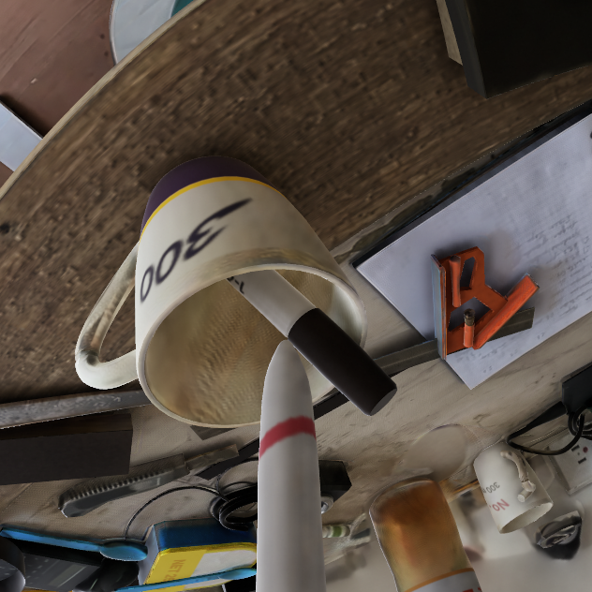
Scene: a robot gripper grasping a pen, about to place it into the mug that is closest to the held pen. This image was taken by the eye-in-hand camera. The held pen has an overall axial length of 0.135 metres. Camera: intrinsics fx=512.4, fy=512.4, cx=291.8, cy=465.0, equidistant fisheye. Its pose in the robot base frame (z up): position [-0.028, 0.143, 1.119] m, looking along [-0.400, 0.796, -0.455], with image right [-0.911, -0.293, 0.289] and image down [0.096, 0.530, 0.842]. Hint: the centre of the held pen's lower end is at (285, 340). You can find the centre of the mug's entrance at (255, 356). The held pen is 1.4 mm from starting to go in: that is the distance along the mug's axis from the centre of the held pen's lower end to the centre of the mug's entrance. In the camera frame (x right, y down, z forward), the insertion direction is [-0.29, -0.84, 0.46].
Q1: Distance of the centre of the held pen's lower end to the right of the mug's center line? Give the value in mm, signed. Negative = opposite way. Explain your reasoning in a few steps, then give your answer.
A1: Leading end at (285, 340), mug at (255, 356)
Gap along the axis ≈ 1.4 mm
Pushed straight in, it lands at (284, 338)
Its miss has a component of 34.0 px right
Scale that way ≈ 2.82 px/mm
Offset = 34.0 / 2.82 = 12.1 mm
Final answer: +12.1
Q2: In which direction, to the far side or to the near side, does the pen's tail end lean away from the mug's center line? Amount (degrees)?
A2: 11° to the near side
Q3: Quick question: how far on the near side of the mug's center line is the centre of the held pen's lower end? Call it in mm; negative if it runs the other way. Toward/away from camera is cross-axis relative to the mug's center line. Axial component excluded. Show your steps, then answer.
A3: Leading end at (285, 340), mug at (255, 356)
Gap along the axis ≈ 1.4 mm
Pushed straight in, it lands at (284, 338)
Its miss has a component of 7.4 px to the near side
Scale that way ≈ 1.81 px/mm
Offset = 7.4 / 1.81 = 4.1 mm
Final answer: +4.1
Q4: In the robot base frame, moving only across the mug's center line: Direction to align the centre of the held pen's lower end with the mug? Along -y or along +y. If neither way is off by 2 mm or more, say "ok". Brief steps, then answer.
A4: Move right ≈ -12.1 mm, along [-0.87, -0.49, 0.00]
Move to the far side ≈ 4.1 mm, along [-0.49, 0.87, 0.00]
y: -12.1 × -0.49 + 4.1 × 0.87 = 9.5 mm
Final answer: +y
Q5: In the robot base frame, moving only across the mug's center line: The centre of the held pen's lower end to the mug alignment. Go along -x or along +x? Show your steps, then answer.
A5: Move right ≈ -12.1 mm, along [-0.87, -0.49, 0.00]
Move to the far side ≈ 4.1 mm, along [-0.49, 0.87, 0.00]
x: -12.1 × -0.87 + 4.1 × -0.49 = 8.5 mm
Final answer: +x
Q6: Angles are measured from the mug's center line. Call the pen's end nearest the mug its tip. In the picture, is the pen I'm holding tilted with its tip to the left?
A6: No
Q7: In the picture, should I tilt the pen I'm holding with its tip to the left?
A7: Yes
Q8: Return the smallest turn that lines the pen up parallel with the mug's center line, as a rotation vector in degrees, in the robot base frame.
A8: [-3, -17, 0]
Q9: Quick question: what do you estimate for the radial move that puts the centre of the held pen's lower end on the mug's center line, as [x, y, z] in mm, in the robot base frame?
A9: [8.6, 9.4, 0.0]
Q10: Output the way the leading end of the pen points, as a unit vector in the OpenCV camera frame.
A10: [-0.02, -0.80, 0.60]
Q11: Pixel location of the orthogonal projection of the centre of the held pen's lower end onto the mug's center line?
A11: (256, 359)
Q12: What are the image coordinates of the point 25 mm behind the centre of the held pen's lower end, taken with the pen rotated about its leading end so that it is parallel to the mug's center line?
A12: (307, 395)
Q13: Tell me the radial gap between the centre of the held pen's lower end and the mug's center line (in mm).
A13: 12.7
